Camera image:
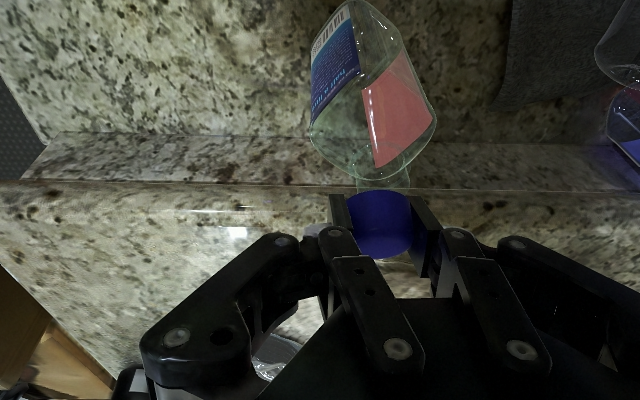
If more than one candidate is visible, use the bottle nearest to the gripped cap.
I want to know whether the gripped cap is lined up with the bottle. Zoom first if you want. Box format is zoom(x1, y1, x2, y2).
zoom(300, 120, 450, 270)
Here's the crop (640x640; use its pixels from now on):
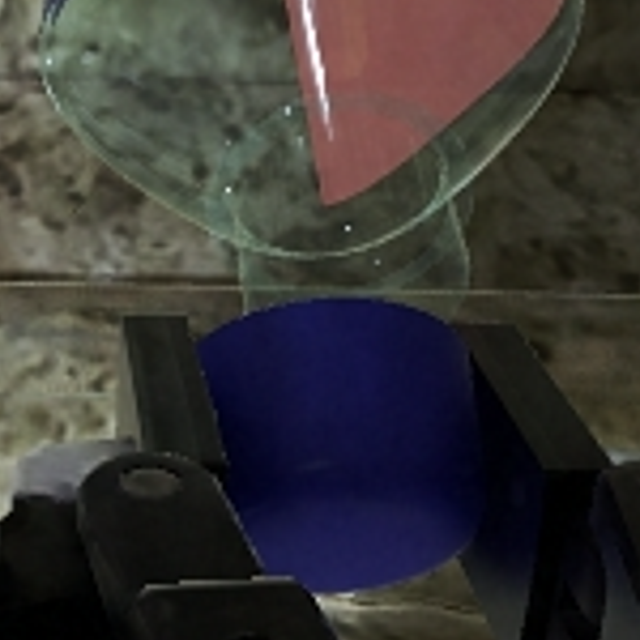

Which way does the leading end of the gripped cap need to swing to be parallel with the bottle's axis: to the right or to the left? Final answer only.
left

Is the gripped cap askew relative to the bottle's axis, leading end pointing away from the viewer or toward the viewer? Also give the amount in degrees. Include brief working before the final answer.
If it were straight, the gripped cap would be seen about 47° from end-on
It's seen about 60° from end-on
Its tail end leans 60 - 47 = 13° away from the viewer, so its leading end points toward the viewer
=> toward, 13°

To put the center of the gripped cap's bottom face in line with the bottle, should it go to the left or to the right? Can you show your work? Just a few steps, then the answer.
Leading end at (320, 375), bottle at (356, 286)
Gap along the axis ≈ 12.9 mm
Pushed straight on, it lands at (307, 293)
Its miss has a component of 49.0 px to the left
Scale that way ≈ 8.99 px/mm
Offset = 49.0 / 8.99 = 5.5 mm
=> right

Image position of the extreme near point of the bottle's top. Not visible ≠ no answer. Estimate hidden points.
(342, 201)

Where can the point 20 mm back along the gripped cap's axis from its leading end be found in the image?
(338, 547)

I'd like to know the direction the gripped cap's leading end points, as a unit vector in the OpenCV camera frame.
[-0.01, -0.85, 0.53]

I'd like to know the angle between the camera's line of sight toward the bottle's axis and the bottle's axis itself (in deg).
44°

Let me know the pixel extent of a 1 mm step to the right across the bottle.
9.0

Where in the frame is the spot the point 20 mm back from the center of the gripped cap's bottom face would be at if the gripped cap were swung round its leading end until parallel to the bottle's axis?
(345, 523)

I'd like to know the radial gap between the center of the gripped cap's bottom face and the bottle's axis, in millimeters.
5.5 mm
